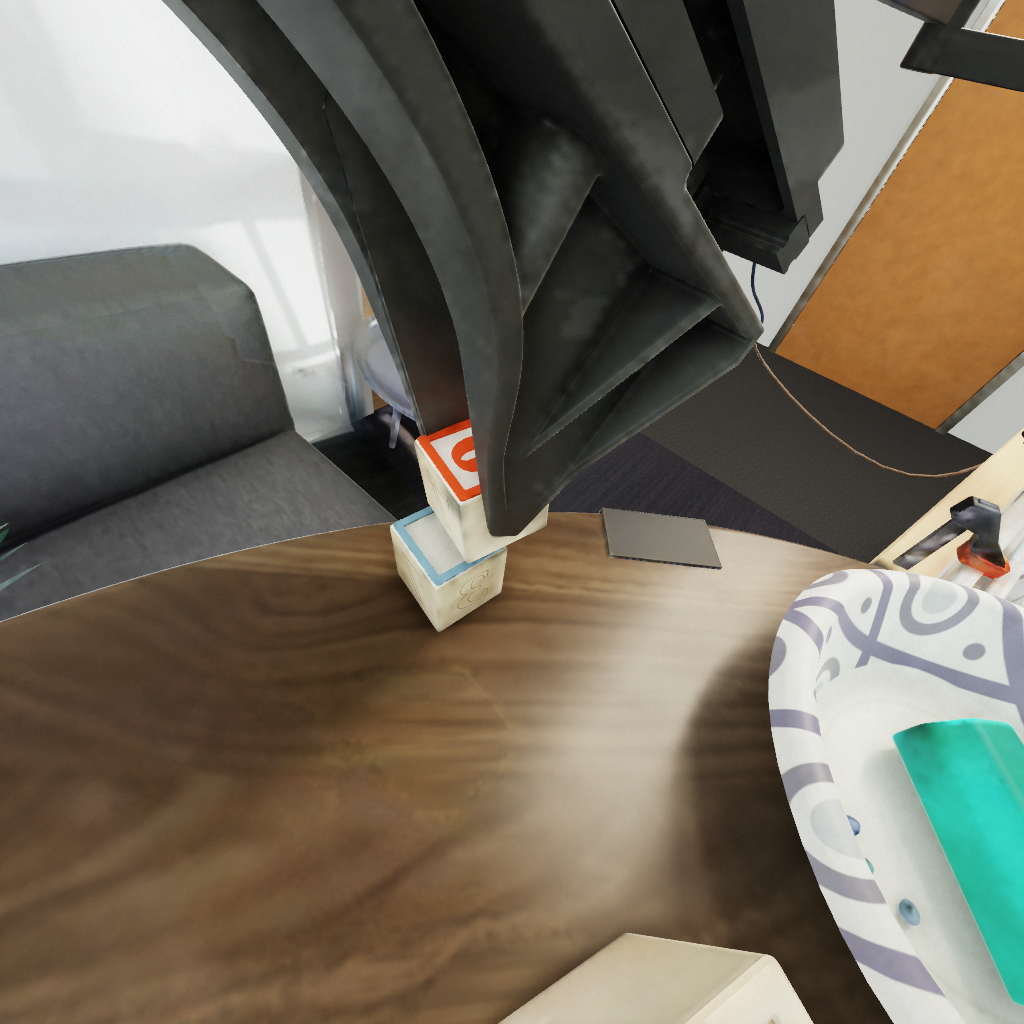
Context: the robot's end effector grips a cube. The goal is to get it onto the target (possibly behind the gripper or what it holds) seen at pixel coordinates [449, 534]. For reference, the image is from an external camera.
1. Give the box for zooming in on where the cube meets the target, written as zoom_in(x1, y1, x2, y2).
zoom_in(360, 370, 640, 650)
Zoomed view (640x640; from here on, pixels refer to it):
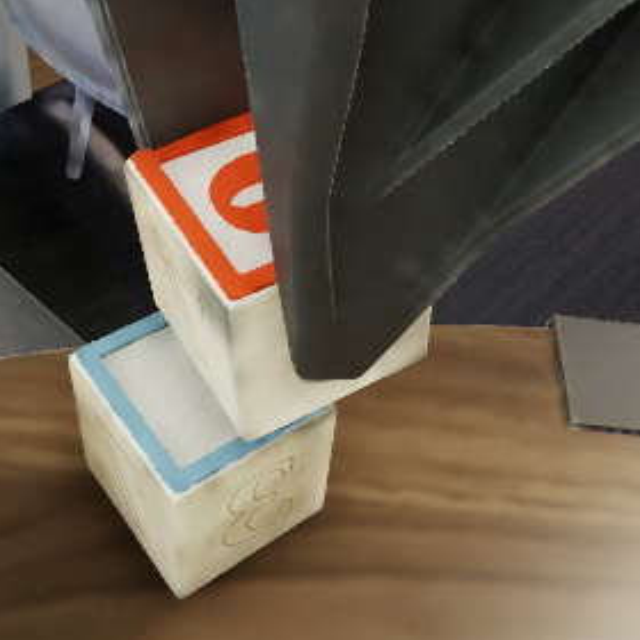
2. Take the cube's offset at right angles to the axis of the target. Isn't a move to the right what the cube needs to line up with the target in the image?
No
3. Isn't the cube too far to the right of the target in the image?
Yes
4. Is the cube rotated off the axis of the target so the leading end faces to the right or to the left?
right
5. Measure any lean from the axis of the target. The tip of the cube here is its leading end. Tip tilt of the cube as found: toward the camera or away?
As found, the tip is tilted 2° away from the camera.
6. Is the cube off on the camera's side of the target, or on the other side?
the other side
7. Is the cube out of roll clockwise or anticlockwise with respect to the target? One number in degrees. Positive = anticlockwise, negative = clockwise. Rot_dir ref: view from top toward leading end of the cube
-6
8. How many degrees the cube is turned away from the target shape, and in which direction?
6° clockwise
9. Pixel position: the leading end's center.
(288, 330)
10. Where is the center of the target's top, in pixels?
(203, 376)
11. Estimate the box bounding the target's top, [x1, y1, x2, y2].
[67, 278, 338, 493]
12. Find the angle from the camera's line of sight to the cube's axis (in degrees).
39 degrees
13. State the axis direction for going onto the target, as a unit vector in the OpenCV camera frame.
[-0.15, 0.65, 0.74]
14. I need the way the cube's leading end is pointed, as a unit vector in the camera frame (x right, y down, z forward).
[-0.04, 0.64, 0.77]
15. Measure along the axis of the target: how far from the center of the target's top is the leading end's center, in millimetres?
4.1 mm
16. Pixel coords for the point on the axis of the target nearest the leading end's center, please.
(204, 358)
